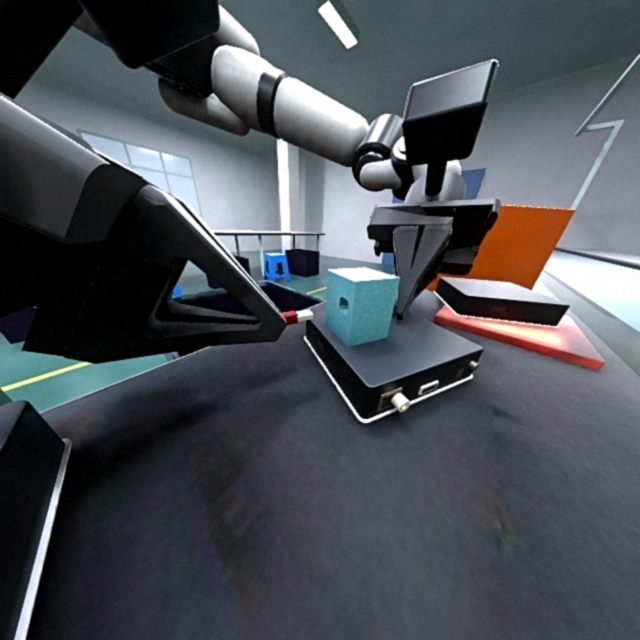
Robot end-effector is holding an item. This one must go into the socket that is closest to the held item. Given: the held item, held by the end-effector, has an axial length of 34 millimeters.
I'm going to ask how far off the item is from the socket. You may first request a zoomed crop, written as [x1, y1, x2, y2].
[270, 260, 380, 370]
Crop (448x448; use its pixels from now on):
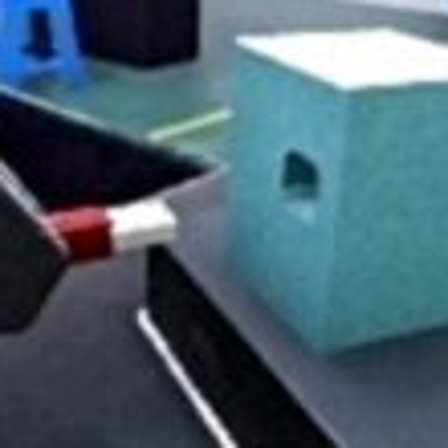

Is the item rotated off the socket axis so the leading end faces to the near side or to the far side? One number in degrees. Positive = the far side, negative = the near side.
-3

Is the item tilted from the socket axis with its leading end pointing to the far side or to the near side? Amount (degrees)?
near side, 3°

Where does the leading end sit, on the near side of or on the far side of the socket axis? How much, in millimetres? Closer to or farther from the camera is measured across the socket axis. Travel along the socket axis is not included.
far side, 3.0 mm

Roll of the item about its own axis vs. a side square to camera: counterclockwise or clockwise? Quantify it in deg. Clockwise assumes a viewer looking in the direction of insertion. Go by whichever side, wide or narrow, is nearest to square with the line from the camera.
Unclear from this view: probably between 45° clockwise and 6° clockwise. A closer look or another angle would help.

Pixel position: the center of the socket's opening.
(300, 186)

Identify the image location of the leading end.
(168, 220)

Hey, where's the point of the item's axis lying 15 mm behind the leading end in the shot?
(78, 236)

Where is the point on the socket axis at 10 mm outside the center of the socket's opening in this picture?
(247, 193)

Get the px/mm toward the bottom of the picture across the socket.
5.9

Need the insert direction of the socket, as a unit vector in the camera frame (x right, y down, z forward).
[0.91, -0.15, 0.38]

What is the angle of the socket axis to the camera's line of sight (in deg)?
60°

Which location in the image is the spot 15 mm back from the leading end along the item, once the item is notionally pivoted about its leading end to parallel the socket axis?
(78, 233)

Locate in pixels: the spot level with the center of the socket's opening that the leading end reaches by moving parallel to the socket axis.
(293, 202)
